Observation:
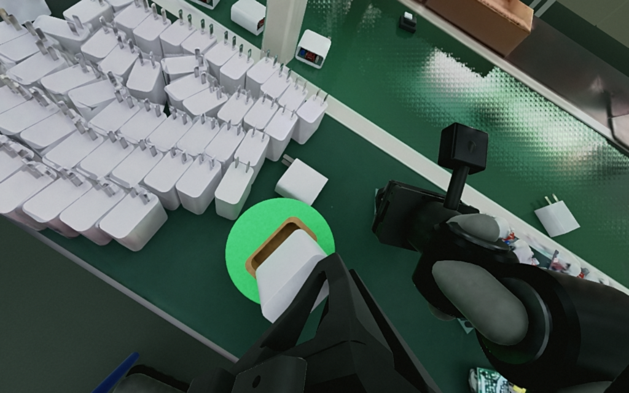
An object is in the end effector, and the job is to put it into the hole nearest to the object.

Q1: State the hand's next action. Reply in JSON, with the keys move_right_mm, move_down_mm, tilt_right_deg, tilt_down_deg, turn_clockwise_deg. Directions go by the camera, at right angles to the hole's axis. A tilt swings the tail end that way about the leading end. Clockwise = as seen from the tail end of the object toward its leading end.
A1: {"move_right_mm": -3.4, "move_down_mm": -0.9, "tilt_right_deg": -7, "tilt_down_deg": -12, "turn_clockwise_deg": 0}
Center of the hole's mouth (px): [281, 252]
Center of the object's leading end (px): [287, 260]
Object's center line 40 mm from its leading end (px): [299, 284]
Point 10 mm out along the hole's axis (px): [282, 254]
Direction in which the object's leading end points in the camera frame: [-0.27, -0.18, 0.94]
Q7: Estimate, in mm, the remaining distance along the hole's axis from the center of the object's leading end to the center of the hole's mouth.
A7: Unclear from nearly end-on: about 9 to 35 mm. A look from the side would settle it.
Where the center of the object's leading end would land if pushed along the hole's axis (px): [285, 253]
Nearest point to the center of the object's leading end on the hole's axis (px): [283, 259]
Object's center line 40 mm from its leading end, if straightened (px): [291, 272]
